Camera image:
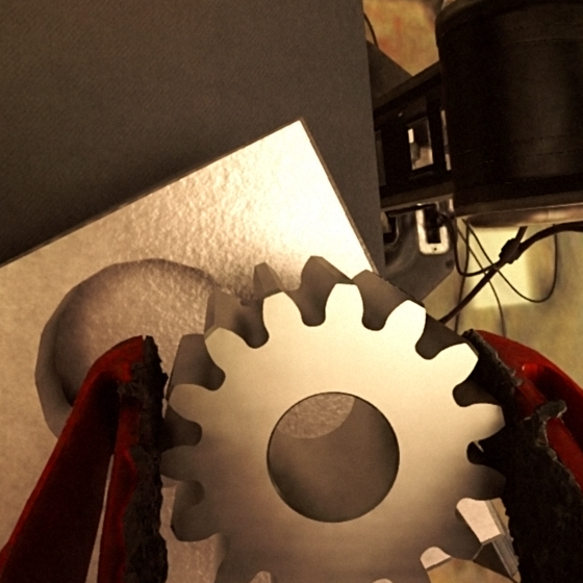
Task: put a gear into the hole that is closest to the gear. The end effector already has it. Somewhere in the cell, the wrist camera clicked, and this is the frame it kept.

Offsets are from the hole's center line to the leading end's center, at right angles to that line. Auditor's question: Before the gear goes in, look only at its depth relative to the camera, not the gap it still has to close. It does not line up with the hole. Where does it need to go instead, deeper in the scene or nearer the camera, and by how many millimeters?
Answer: Deeper in the scene, 6.2 mm
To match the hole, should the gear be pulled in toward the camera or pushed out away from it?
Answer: Pushed out
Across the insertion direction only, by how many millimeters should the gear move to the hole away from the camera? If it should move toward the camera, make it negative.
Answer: +6.2 mm
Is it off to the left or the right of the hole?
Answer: right
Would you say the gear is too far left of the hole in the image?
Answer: No
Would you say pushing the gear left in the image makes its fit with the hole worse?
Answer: No
